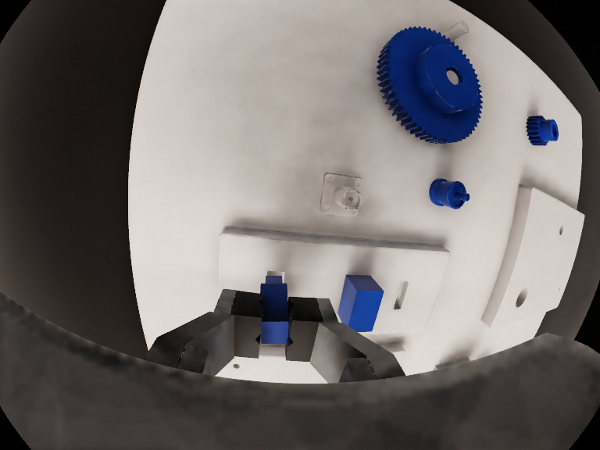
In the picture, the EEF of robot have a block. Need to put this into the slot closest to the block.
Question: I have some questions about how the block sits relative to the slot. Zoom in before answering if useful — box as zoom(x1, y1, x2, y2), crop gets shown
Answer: zoom(200, 250, 330, 380)
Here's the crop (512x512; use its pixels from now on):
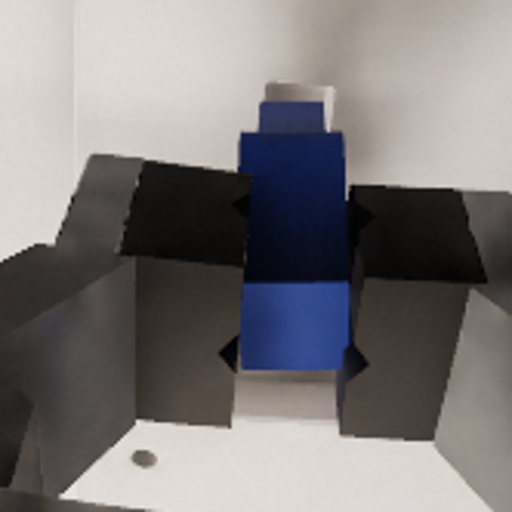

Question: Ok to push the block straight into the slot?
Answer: Not yet. Turn the block 5° clockwise, as seen from its back end. Shift the block 1.6 mm farther from the camera. Then slide it straight in.

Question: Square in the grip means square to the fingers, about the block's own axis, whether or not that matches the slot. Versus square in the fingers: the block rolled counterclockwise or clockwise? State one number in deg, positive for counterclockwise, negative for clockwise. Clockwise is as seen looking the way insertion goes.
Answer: 6

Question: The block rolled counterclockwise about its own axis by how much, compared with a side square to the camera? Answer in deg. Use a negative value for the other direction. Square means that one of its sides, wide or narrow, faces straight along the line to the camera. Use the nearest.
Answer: 1

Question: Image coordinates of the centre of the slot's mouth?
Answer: (292, 162)

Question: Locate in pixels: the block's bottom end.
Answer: (292, 177)

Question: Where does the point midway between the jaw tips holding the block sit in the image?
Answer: (293, 230)

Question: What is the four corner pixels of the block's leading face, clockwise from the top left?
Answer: (259, 101), (324, 101), (324, 246), (264, 247)

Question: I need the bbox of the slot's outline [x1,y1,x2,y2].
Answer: [254, 81, 334, 235]

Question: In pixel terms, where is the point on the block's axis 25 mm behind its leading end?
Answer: (293, 321)

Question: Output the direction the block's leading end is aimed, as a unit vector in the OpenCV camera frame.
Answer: [-0.10, -0.23, 0.97]

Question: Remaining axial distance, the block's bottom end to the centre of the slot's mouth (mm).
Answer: 6.3 mm

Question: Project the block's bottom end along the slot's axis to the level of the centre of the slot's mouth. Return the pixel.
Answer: (292, 149)

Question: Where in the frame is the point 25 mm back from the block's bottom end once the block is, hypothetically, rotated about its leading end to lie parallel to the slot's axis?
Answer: (296, 321)
